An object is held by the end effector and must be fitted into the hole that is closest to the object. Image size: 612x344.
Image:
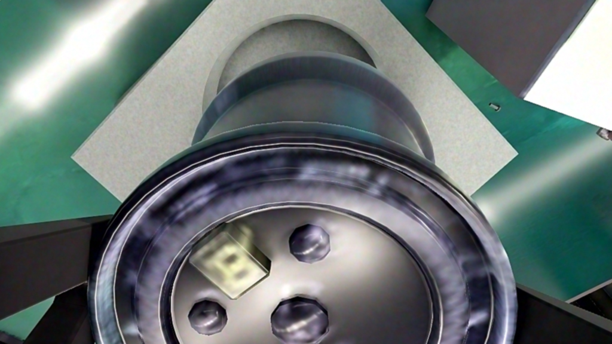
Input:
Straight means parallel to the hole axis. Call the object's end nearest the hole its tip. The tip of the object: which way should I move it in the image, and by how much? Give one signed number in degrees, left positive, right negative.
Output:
2°
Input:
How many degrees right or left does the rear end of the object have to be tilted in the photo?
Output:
2° right.
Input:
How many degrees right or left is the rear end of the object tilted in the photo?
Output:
2° left.
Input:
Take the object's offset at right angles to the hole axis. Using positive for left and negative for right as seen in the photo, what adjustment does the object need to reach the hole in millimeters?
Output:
+4.5 mm
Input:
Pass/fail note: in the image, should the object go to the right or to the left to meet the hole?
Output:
To the left
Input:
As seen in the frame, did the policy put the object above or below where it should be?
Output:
Below
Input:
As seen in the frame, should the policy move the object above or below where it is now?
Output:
Above
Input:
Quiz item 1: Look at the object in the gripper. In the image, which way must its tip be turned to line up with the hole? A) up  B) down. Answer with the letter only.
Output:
B
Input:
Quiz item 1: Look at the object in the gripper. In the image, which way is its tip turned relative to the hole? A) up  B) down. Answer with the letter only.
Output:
A
